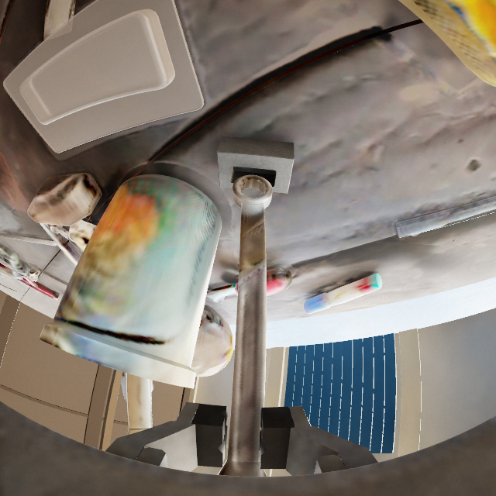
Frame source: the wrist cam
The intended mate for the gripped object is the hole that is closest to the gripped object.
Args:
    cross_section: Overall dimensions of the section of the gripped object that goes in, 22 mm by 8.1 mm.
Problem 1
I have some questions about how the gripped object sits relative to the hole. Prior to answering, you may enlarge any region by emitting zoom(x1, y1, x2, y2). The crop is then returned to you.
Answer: zoom(190, 140, 340, 290)
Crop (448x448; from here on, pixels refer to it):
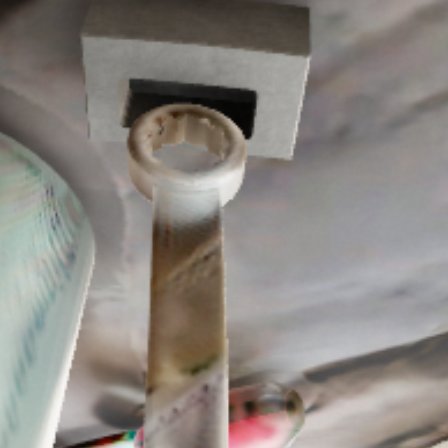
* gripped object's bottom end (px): (185, 117)
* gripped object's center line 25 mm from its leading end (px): (182, 212)
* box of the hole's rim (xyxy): [117, 77, 258, 140]
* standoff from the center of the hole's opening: 3 mm
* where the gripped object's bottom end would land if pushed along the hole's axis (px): (187, 107)
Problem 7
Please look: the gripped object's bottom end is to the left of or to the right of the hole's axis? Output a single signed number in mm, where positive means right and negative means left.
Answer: 0
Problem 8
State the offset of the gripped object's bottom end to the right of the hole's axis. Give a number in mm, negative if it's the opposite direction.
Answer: 0
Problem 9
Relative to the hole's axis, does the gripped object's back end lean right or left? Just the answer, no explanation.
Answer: right
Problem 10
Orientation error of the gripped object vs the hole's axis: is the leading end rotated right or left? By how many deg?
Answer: 5° left
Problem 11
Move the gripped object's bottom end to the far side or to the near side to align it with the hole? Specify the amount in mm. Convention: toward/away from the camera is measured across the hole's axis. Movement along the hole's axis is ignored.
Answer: 1 mm to the far side
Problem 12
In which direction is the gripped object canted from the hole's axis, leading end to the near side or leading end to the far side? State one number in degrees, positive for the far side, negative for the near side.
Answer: 1
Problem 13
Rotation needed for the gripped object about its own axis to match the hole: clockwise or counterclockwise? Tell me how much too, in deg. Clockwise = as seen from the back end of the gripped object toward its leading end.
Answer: 1° counterclockwise
